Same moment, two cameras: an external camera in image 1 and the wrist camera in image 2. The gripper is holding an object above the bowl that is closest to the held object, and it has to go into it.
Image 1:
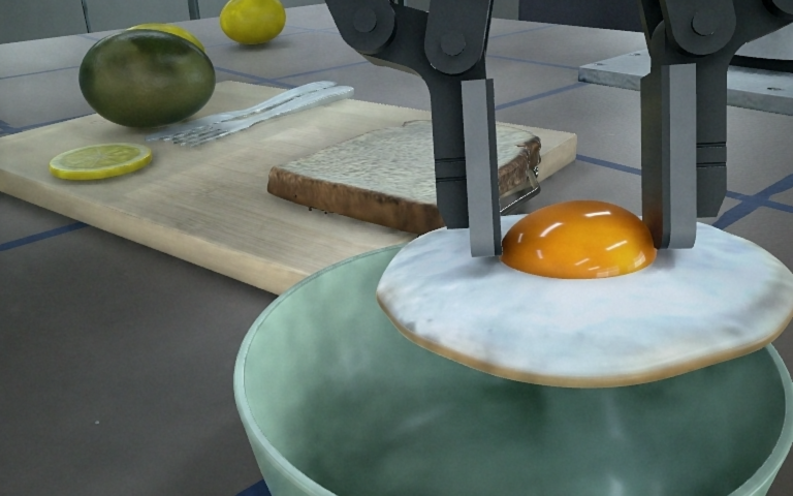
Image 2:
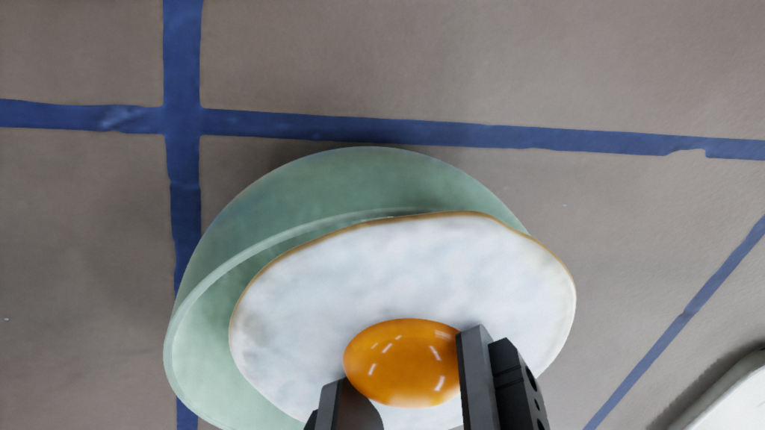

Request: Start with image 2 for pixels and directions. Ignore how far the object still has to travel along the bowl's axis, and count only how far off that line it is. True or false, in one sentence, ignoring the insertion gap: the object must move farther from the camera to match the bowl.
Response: True, it must move farther from the camera.
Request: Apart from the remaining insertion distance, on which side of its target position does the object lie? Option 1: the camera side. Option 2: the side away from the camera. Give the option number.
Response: 1
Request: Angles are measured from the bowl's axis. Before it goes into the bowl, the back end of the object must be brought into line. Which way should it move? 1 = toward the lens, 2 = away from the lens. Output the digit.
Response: 2
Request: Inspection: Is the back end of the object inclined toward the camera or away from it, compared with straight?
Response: The back end is inclined 3.6° toward the camera.
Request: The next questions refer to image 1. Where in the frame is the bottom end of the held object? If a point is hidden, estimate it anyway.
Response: (577, 287)
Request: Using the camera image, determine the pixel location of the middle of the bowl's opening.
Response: (501, 342)
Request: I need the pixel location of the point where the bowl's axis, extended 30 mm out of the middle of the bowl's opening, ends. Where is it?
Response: (505, 219)
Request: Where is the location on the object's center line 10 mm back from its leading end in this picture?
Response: (578, 247)
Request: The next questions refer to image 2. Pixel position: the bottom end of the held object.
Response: (409, 333)
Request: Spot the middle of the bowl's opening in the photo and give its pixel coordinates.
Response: (370, 351)
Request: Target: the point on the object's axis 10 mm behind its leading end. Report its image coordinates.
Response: (413, 364)
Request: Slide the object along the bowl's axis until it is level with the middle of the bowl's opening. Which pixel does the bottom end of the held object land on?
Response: (403, 309)
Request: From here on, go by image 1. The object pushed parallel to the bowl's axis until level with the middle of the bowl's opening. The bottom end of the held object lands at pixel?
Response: (575, 318)
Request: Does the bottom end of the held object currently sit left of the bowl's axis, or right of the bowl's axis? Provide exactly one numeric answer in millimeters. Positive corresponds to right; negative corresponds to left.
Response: +16
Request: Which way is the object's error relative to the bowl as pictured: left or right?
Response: Right
